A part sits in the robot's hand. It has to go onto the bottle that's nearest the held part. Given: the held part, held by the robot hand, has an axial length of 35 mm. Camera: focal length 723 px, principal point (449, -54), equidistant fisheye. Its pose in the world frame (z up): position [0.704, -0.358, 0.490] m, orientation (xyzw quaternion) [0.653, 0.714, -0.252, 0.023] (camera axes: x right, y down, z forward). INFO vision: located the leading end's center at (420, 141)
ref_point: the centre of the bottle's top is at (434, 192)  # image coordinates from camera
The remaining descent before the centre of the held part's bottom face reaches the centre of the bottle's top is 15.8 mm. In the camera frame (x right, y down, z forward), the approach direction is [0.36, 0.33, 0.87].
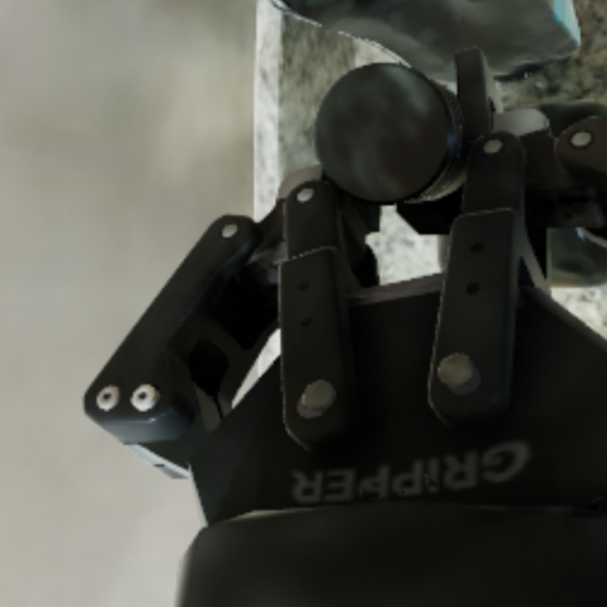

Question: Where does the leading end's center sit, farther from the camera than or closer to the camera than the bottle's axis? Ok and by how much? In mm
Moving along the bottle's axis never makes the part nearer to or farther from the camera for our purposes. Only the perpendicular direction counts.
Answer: 0.7 mm closer
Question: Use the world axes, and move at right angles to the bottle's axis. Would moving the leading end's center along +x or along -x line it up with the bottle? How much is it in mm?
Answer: 13.2 mm +x
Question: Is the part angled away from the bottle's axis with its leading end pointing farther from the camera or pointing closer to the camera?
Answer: farther
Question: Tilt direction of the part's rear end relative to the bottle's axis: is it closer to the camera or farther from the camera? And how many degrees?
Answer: 10° closer
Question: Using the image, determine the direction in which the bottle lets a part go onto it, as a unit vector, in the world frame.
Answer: [0.00, 0.00, -1.00]
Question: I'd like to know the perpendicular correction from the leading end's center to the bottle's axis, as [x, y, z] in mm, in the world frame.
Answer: [13.2, -0.6, 0.0]
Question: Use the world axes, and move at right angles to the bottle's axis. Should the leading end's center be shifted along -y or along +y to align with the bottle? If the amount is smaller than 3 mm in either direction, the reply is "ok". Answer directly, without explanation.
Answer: ok
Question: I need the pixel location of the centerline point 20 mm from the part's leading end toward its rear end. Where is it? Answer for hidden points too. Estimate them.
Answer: (399, 136)
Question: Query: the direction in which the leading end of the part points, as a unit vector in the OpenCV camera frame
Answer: [0.19, 0.31, 0.93]
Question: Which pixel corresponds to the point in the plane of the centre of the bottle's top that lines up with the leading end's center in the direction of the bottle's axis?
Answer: (443, 146)
